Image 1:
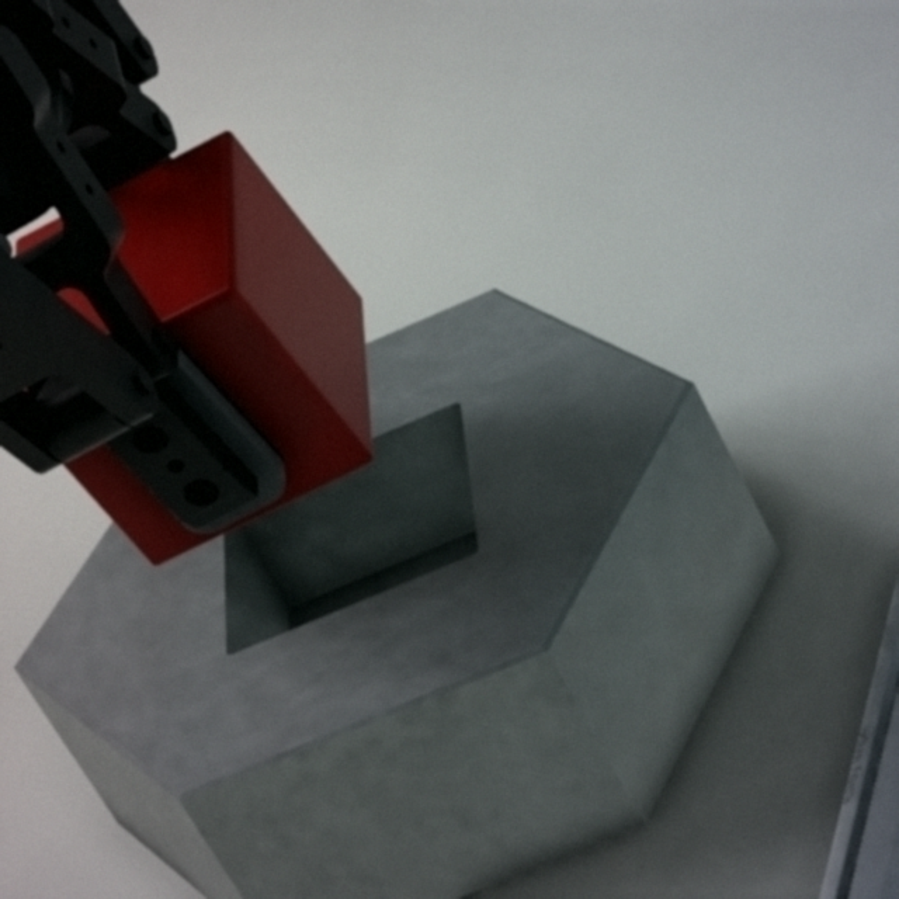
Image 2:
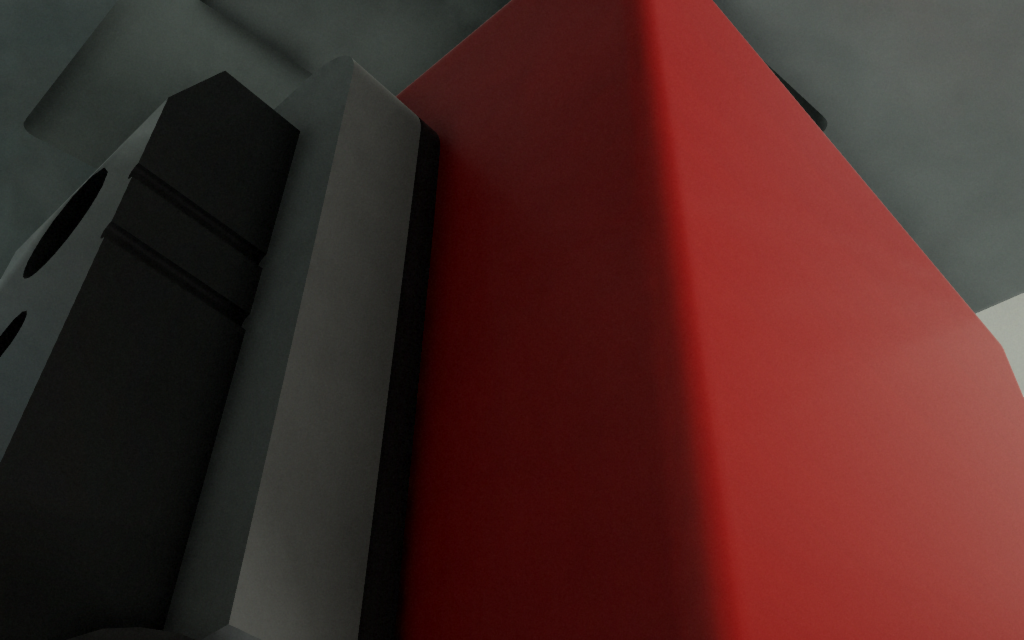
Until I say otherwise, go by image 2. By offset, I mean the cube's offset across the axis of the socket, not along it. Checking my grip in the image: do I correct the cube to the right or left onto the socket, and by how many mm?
Left, 14.2 mm
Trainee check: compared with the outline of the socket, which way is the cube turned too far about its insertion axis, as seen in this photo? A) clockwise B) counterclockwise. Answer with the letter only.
A
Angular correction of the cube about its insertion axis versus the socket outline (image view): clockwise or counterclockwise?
counterclockwise
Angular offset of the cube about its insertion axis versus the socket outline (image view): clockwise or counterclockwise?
clockwise
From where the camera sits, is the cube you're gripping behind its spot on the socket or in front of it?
Behind
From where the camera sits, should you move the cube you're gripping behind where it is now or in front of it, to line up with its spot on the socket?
In front
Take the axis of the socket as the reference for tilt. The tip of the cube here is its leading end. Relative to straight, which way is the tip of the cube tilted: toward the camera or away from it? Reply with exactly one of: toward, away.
away
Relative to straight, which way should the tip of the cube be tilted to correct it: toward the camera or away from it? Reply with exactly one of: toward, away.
toward
